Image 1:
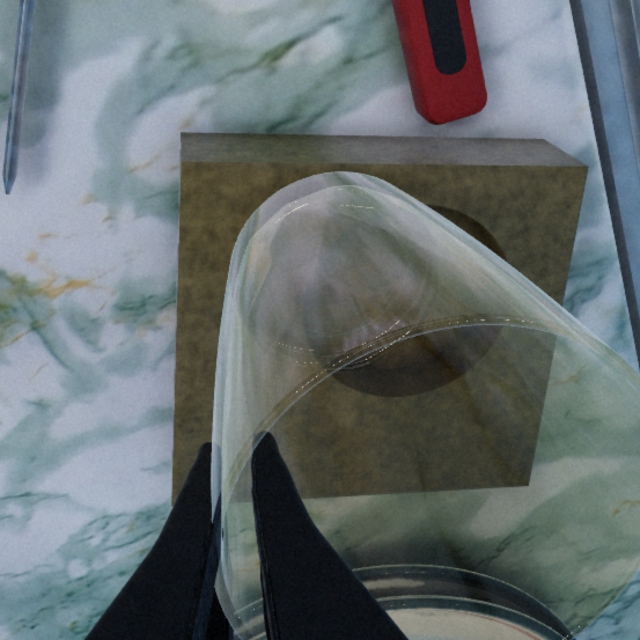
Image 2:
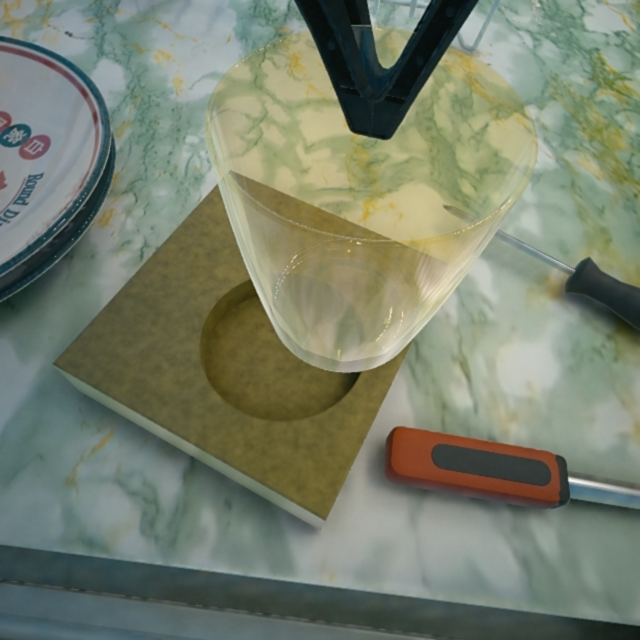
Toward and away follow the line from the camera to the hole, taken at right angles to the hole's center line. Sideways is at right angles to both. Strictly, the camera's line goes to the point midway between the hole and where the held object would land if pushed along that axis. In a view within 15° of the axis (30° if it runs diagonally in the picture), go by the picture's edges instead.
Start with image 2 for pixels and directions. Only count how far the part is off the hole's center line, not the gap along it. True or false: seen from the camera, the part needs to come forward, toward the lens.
True
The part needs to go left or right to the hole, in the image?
Left
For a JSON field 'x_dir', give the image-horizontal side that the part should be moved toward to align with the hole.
left
